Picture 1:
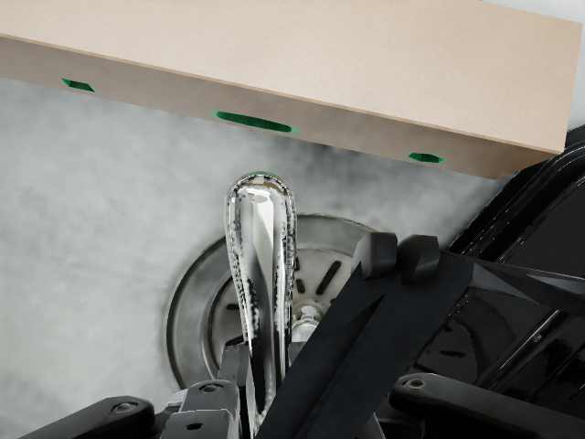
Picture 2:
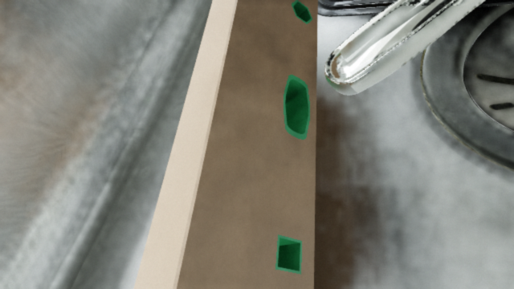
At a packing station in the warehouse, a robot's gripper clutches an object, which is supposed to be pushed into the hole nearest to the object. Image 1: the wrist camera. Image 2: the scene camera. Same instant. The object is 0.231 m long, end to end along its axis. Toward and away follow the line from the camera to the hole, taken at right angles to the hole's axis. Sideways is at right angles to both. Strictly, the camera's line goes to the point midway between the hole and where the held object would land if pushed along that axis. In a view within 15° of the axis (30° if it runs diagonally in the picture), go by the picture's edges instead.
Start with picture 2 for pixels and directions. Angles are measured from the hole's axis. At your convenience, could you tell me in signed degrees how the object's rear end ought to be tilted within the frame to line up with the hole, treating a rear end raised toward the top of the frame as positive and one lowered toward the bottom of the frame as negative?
-2°

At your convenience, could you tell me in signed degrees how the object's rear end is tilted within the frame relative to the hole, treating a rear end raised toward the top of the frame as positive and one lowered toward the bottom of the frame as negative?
+2°

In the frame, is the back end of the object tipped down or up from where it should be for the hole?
up

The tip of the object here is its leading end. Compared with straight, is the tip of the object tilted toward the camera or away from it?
The tip is tilted 17° toward the camera.

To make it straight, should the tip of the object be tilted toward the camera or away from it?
The tip should be tilted 17° away from the camera.

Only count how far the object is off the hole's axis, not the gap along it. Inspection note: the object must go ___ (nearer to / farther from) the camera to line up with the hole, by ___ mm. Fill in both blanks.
Nearer to, 4.5 mm
